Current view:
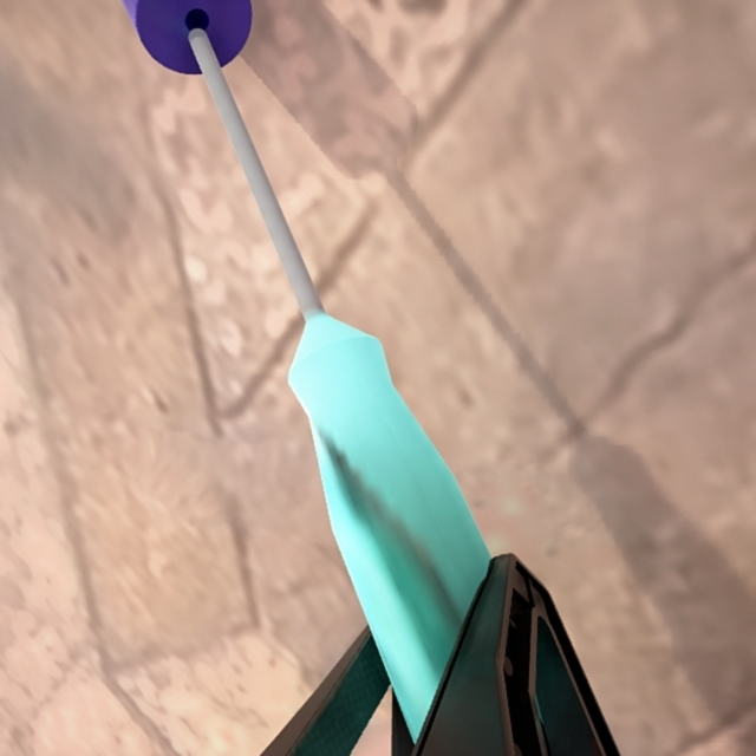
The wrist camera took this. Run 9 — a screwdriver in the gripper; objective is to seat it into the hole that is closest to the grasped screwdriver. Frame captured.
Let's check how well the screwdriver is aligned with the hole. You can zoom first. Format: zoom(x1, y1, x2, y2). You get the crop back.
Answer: zoom(120, 0, 260, 140)
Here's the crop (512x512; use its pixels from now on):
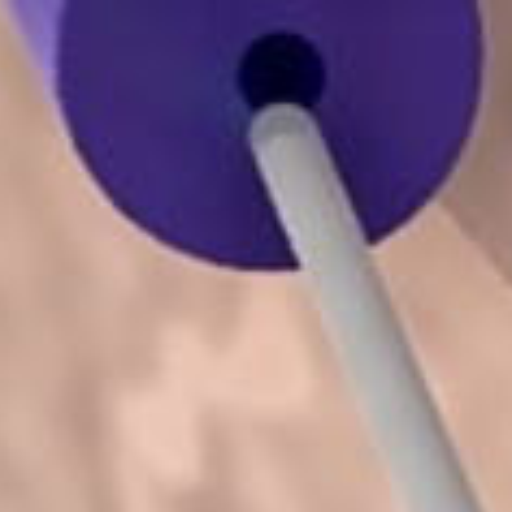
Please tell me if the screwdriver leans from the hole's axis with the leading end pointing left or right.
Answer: Right
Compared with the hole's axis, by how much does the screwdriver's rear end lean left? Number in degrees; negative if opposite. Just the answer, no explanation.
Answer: 5
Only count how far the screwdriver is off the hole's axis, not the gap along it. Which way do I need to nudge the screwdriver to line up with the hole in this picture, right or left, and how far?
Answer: Right, 2.1 mm
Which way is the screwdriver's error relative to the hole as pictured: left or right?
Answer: Left
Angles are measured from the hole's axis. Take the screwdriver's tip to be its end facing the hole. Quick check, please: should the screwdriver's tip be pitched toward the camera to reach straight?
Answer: No
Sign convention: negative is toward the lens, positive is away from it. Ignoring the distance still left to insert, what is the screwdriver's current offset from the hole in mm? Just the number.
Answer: 1.8
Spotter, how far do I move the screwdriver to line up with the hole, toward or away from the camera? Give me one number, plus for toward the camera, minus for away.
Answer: +1.8 mm
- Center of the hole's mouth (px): [281, 77]
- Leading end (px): [283, 134]
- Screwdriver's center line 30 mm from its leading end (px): [403, 418]
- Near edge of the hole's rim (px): [259, 36]
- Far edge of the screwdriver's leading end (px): [298, 161]
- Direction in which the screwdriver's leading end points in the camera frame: [-0.39, -0.87, 0.30]
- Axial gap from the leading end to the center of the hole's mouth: 3.2 mm
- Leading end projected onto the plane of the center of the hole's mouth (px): [269, 109]
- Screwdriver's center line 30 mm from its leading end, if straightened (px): [422, 385]
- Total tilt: 6°
